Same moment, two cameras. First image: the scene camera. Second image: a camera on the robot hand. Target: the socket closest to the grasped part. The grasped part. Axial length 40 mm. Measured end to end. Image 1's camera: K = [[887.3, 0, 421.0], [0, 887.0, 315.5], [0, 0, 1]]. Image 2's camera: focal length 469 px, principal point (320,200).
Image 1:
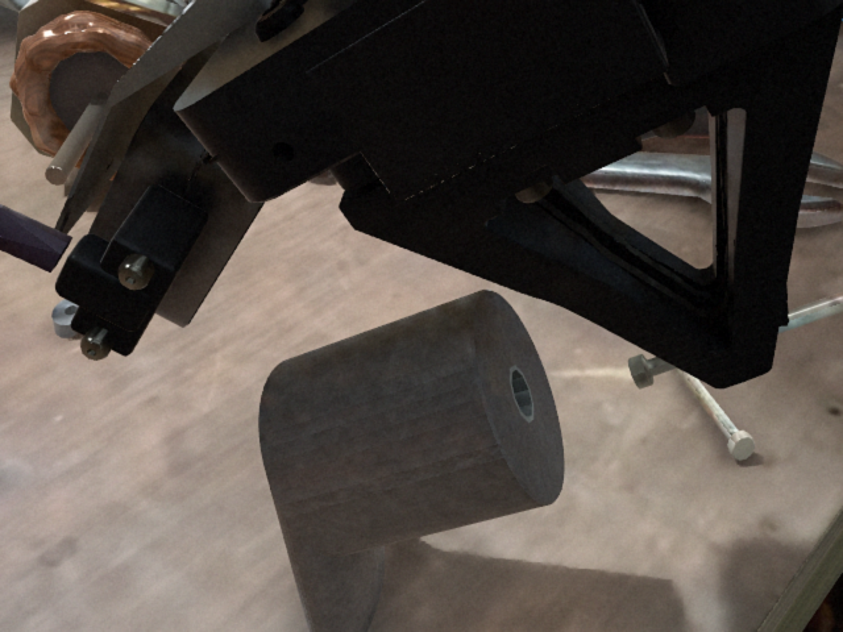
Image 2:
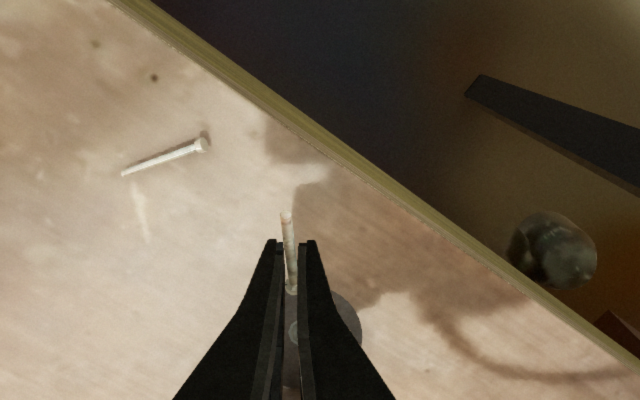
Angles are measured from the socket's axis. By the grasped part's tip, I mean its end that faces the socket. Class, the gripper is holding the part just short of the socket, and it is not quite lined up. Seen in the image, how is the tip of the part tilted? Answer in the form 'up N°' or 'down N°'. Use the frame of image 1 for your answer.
down 3°
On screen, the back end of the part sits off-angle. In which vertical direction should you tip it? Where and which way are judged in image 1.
Down
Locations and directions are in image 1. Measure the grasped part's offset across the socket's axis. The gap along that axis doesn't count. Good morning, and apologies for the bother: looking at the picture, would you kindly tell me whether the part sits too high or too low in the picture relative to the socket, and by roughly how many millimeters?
Too low, by 2.5 mm
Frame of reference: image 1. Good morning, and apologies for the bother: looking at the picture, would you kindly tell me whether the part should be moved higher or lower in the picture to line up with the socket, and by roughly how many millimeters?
Higher, by 2.5 mm
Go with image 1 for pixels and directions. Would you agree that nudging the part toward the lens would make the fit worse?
No
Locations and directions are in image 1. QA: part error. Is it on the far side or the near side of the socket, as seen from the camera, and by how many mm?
Far side, 6.0 mm
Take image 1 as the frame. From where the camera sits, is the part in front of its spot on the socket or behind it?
behind
